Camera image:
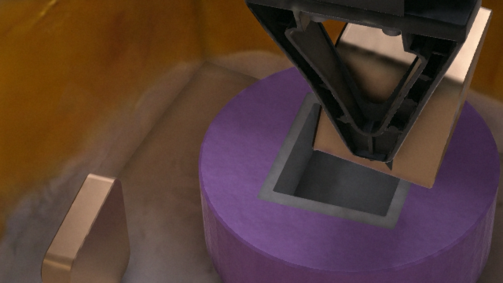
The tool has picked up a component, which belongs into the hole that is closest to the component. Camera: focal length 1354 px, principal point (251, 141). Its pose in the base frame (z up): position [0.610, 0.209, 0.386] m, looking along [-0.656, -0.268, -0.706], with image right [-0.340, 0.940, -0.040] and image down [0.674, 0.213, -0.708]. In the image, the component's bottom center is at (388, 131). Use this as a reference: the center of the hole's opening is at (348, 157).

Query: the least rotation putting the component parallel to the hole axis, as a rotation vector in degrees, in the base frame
[9, 3, 0]
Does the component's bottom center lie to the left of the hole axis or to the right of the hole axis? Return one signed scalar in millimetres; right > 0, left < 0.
13.5
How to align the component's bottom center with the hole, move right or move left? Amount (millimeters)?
left, 13.5 mm
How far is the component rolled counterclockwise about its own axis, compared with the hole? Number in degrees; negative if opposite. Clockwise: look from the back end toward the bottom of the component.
-0.5
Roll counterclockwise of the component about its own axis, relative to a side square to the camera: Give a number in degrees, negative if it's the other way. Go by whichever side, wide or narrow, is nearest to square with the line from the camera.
-5.9
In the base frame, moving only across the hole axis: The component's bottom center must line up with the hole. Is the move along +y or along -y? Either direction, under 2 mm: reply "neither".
-y
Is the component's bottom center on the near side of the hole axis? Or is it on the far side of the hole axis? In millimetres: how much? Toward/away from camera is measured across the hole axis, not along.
near side, 20.0 mm
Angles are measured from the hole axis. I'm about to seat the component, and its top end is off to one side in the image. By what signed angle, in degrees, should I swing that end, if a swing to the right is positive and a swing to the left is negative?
-9.1°
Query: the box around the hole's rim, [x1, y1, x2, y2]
[272, 102, 420, 217]
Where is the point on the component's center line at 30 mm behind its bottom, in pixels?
(406, 64)
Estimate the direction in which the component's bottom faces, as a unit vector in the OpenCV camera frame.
[-0.12, 0.70, 0.71]
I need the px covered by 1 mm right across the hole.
2.8
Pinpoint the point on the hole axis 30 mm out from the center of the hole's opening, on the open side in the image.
(349, 96)
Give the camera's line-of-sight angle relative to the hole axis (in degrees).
44.4°
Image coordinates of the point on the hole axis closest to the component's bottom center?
(349, 89)
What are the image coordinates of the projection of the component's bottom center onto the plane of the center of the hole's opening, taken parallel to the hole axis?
(385, 200)
